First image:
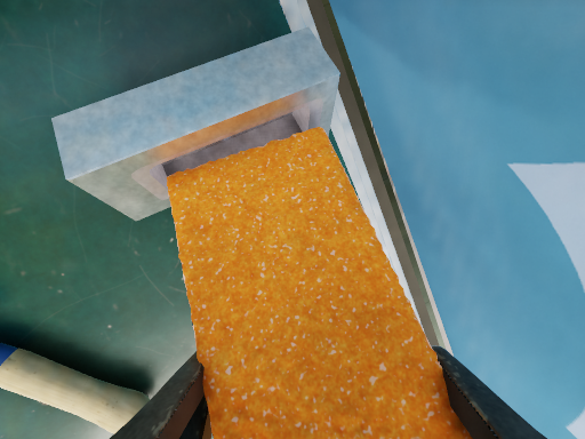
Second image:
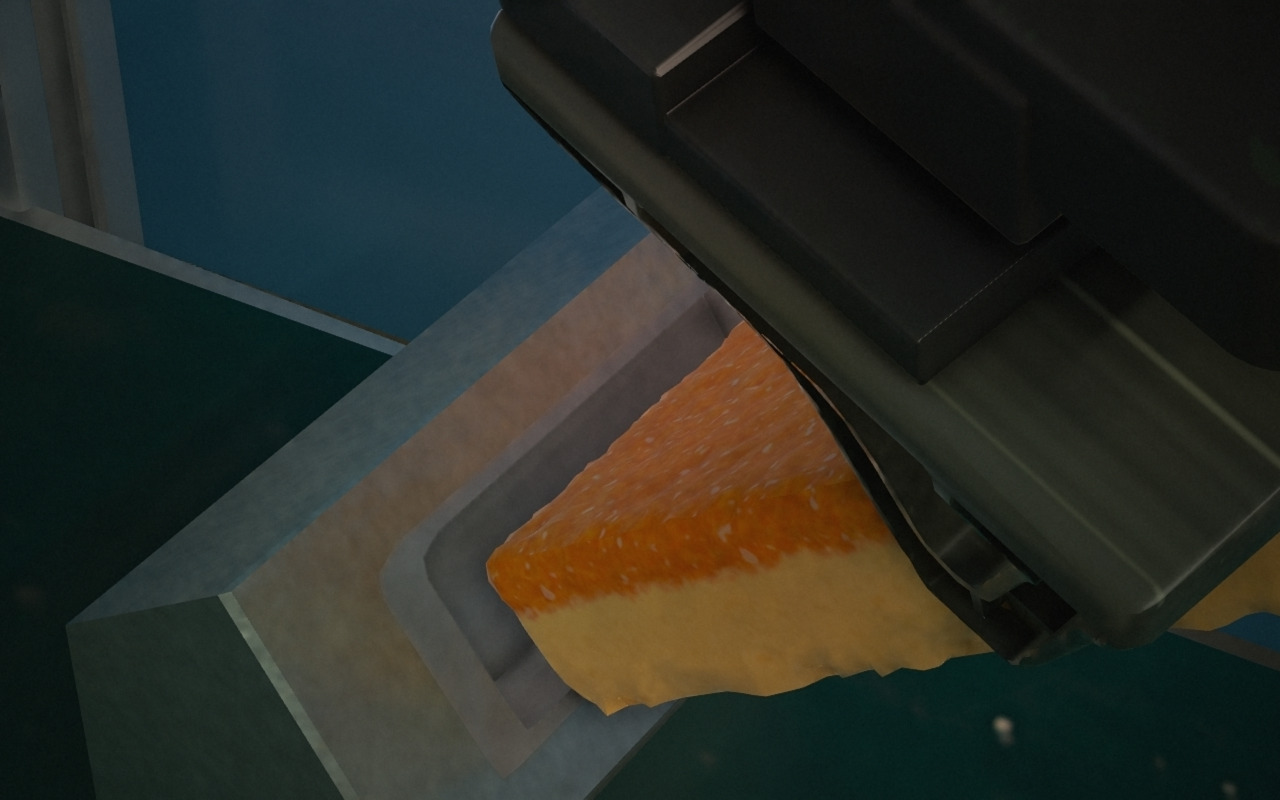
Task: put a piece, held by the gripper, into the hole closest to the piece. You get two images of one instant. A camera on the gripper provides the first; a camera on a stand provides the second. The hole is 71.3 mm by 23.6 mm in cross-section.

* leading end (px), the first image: [250, 162]
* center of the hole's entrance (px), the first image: [237, 151]
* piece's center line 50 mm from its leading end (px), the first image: [284, 266]
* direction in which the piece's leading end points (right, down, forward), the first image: [-0.32, -0.87, 0.38]
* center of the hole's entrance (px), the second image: [656, 467]
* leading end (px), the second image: [718, 461]
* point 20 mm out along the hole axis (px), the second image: [783, 440]
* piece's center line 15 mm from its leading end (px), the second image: [800, 440]
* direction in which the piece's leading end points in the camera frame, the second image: [-0.57, 0.17, 0.81]
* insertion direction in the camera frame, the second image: [-0.68, 0.16, 0.72]
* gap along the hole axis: 5.9 mm
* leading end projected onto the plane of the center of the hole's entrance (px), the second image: [682, 468]
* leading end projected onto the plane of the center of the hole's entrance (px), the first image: [245, 151]
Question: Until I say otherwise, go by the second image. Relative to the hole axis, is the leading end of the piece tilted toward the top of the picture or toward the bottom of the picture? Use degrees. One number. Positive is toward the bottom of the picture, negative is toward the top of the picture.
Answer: 1
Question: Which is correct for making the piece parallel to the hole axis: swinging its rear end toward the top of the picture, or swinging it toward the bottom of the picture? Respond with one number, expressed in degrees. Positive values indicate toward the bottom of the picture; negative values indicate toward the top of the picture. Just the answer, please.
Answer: 1
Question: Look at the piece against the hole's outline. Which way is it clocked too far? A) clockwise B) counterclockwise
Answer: B
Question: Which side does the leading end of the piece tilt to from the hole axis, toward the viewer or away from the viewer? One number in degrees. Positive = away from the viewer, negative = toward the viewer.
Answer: 8
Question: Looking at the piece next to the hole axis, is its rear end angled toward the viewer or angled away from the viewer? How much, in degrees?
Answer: toward, 8°
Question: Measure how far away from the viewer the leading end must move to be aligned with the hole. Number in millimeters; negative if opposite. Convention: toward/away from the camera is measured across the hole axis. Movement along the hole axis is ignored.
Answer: -4.0
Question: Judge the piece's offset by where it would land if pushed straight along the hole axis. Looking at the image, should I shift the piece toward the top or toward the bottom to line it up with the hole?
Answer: Shift it toward the top of the image.
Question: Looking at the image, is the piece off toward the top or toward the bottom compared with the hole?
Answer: It's off toward the bottom of the image.
